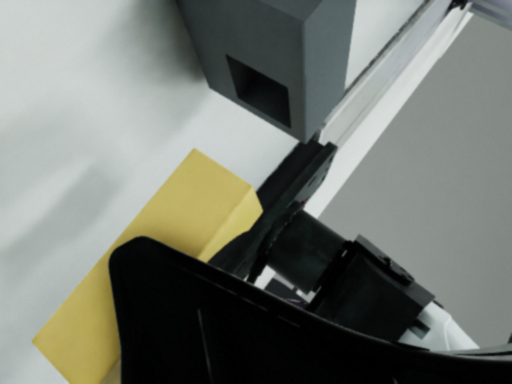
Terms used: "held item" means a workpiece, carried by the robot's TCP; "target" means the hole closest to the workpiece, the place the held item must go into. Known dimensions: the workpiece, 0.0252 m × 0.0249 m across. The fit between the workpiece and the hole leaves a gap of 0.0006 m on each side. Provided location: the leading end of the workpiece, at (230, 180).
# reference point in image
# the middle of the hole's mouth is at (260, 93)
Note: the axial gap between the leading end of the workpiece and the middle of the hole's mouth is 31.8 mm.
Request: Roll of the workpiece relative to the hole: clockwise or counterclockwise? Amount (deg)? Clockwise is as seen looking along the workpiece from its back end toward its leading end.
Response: Counterclockwise, 1°
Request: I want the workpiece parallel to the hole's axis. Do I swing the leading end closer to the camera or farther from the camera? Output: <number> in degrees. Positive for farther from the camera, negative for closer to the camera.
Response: 1
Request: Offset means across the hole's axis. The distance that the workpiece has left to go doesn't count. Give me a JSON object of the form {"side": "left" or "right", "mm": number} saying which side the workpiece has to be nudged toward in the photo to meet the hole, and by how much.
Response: {"side": "left", "mm": 11.5}
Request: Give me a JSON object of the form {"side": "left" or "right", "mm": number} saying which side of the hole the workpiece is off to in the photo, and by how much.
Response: {"side": "right", "mm": 11.5}
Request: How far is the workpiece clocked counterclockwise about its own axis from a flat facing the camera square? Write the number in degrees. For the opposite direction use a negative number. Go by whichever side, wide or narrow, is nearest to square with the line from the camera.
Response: 23
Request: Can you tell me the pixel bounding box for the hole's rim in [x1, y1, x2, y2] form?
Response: [225, 53, 291, 129]
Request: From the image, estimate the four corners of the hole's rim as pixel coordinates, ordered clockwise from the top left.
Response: (225, 53), (287, 87), (291, 129), (237, 98)
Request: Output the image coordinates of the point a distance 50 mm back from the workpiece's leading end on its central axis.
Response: (135, 299)
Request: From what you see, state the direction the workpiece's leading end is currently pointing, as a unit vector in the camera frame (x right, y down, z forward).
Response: [0.60, -0.77, 0.21]
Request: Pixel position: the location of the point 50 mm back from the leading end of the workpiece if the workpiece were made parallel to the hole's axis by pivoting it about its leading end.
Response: (134, 300)
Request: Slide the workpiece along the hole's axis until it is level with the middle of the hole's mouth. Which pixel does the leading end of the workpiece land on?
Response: (284, 114)
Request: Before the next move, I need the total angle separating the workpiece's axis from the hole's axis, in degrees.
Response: 1°
